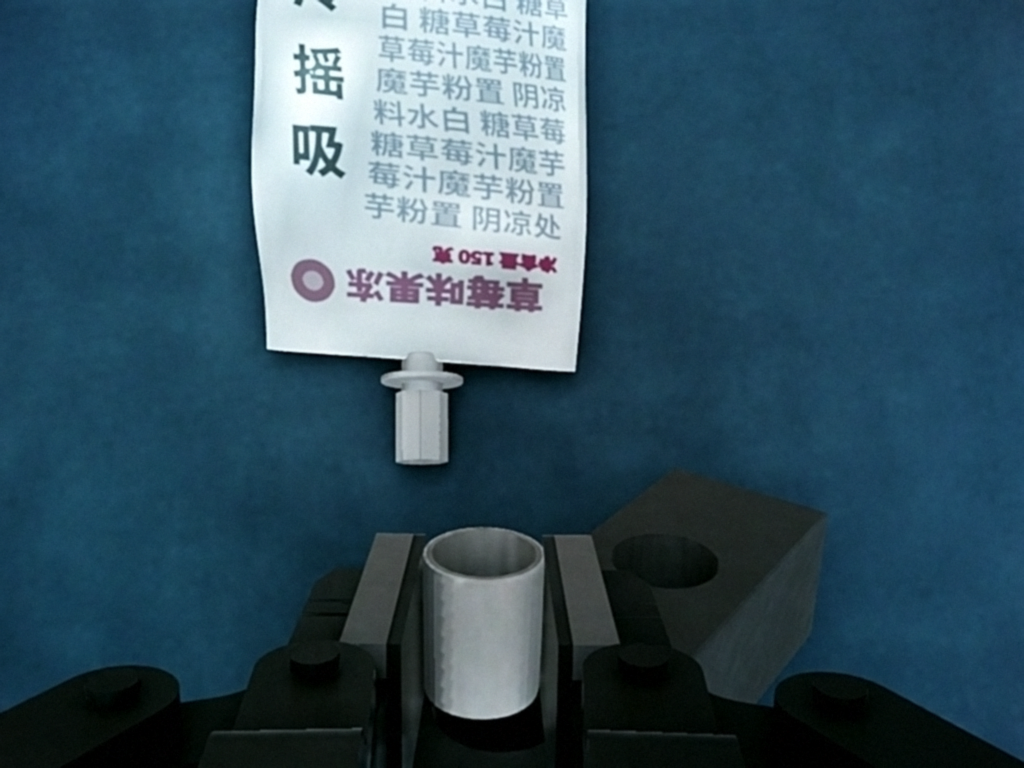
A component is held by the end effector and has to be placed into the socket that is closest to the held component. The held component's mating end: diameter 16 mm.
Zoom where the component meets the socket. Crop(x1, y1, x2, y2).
crop(310, 468, 610, 768)
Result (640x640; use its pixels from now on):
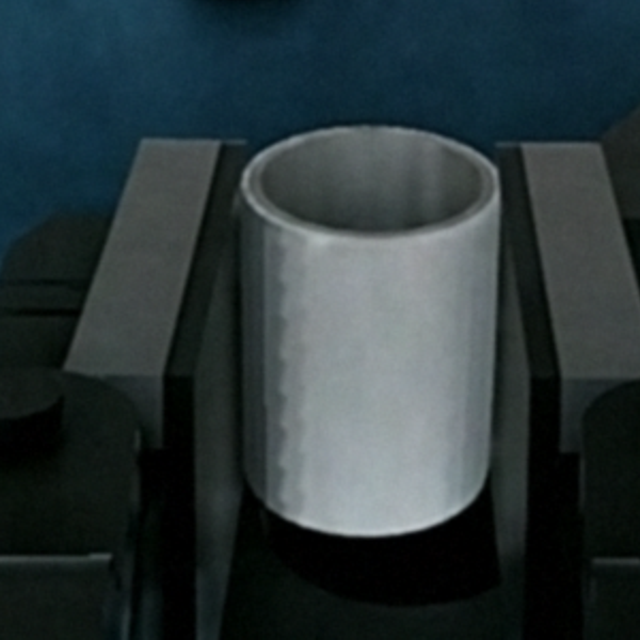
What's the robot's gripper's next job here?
Tilt the component's tail end 4° toward the camera, pivoting on its leading end. Move the component 3 mm right and 8 mm away from the camera. Then slide it straight in.
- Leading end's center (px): (366, 468)
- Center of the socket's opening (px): (404, 510)
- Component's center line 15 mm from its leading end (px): (370, 259)
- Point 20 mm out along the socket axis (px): (410, 259)
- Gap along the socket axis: 10 mm
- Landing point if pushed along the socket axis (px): (363, 590)
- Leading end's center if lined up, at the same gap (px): (407, 393)
